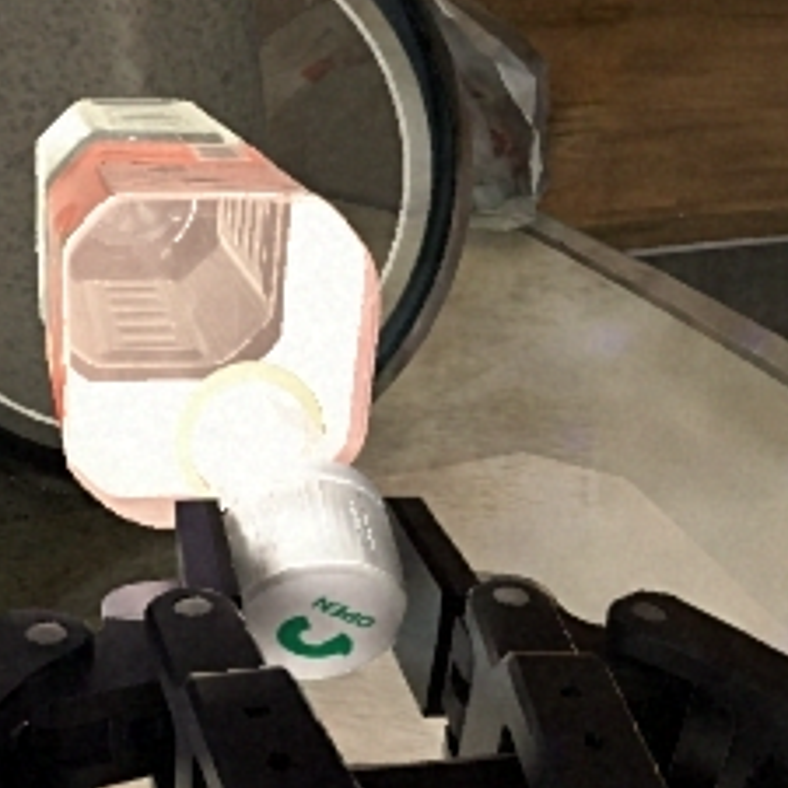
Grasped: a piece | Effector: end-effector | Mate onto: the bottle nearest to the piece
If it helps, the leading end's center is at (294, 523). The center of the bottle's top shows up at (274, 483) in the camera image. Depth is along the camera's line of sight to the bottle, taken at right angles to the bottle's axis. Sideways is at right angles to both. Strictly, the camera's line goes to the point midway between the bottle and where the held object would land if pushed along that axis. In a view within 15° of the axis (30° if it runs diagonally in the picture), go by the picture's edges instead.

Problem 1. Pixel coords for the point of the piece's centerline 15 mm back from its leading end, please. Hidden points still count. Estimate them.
(306, 589)

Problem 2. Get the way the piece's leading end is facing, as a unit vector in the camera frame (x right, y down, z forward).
[-0.03, -0.68, 0.73]

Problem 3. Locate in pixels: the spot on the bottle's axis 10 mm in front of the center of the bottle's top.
(286, 508)

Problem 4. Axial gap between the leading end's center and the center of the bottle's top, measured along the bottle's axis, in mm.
20.2 mm

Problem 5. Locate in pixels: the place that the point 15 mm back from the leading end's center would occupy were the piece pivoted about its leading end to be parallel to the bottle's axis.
(316, 569)

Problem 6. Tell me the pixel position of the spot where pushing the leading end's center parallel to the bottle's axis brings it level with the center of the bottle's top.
(269, 470)

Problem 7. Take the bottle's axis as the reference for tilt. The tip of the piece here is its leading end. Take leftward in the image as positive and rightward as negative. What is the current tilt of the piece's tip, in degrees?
-11°

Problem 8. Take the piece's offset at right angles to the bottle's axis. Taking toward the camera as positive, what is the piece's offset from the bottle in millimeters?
3.1 mm

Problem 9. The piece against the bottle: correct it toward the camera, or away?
away

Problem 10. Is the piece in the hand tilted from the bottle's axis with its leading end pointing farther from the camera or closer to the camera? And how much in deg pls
12° closer

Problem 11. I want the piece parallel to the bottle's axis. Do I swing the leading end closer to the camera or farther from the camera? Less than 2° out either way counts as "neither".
farther

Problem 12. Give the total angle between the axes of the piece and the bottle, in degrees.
16
